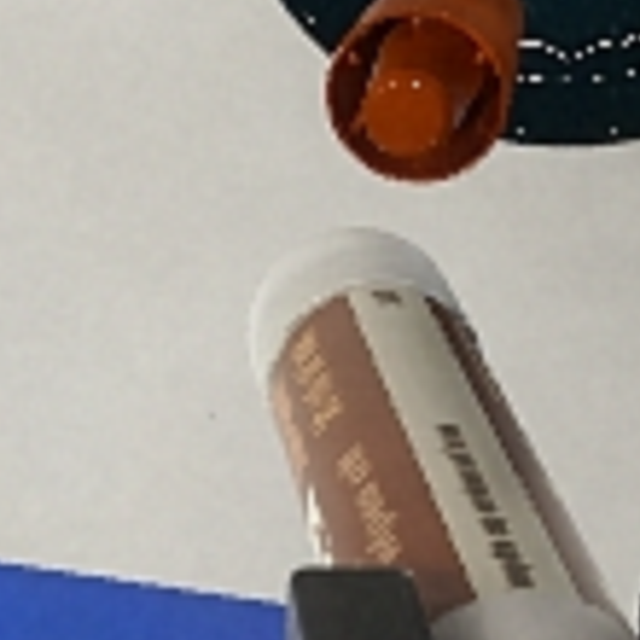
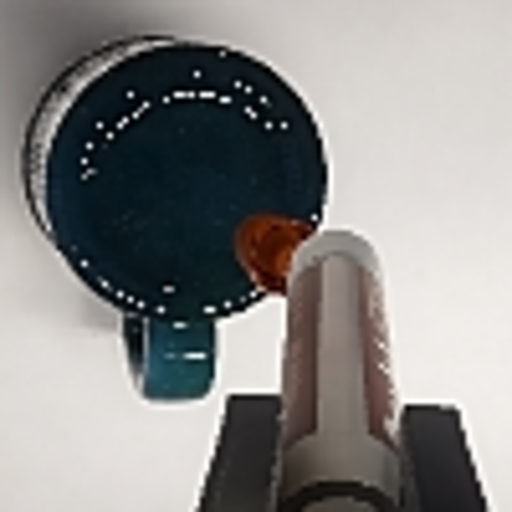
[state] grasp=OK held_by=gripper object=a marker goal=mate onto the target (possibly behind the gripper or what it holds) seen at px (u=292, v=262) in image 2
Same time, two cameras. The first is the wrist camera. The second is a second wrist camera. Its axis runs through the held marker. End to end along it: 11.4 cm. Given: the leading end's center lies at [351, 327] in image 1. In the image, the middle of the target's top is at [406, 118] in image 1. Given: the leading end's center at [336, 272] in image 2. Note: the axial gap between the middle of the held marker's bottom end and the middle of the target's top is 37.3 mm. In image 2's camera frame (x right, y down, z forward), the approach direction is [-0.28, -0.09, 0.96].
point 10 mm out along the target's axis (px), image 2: [304, 271]
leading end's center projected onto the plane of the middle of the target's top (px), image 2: [286, 241]
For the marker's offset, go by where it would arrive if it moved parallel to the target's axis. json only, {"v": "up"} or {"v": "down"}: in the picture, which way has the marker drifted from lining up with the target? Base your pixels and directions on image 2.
{"v": "up"}
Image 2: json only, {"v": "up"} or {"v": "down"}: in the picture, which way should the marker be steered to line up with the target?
{"v": "down"}
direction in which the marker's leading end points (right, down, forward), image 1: [-0.02, -0.39, 0.92]
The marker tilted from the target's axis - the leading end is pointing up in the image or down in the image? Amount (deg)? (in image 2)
7.7 deg up
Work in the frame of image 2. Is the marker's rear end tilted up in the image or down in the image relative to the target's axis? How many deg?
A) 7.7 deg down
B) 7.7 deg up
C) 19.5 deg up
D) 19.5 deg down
A
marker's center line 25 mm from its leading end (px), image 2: [336, 321]
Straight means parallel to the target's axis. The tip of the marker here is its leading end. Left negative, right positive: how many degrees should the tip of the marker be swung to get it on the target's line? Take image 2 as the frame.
-17.1°
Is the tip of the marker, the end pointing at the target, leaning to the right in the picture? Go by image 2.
Yes
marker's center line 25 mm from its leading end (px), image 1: [390, 421]
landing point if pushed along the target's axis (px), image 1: [420, 168]
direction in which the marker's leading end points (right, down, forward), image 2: [0.02, -0.22, 0.97]
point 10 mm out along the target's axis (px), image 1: [388, 155]
